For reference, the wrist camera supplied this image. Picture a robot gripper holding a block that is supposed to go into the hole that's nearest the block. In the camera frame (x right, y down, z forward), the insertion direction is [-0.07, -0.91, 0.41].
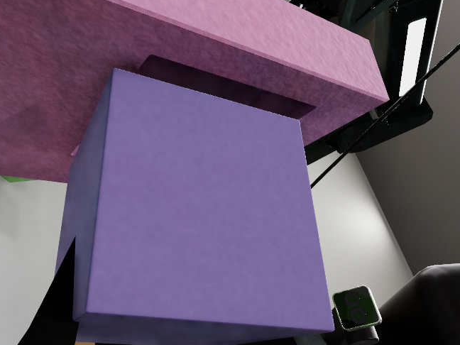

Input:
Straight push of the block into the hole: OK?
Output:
No. Tilt the block's tail end 5 degrees right and 5 degrees away from the camera, pivoting on its leading end. Turn it 8 degrees clockwise, as seen from its tail end. Shift the block 5.0 mm right and 4.8 mm away from the camera. Then guide it straight in.

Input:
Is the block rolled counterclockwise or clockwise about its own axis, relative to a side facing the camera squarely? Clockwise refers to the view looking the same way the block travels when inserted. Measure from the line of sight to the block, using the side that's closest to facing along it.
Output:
Clockwise

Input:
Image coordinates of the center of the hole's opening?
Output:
(187, 132)

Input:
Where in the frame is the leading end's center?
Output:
(174, 146)

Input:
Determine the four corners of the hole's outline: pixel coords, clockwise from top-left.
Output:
(150, 53), (321, 107), (208, 177), (70, 154)

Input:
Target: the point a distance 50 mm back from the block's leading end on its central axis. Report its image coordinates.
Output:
(173, 299)

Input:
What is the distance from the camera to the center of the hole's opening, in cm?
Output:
14.6 cm

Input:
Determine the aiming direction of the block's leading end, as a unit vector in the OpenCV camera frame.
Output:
[0.02, -0.87, 0.48]

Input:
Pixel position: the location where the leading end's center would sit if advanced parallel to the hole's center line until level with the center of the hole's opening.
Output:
(173, 127)

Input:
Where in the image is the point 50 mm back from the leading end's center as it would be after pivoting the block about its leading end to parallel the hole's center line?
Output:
(188, 301)

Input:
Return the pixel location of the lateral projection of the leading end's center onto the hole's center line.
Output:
(189, 151)
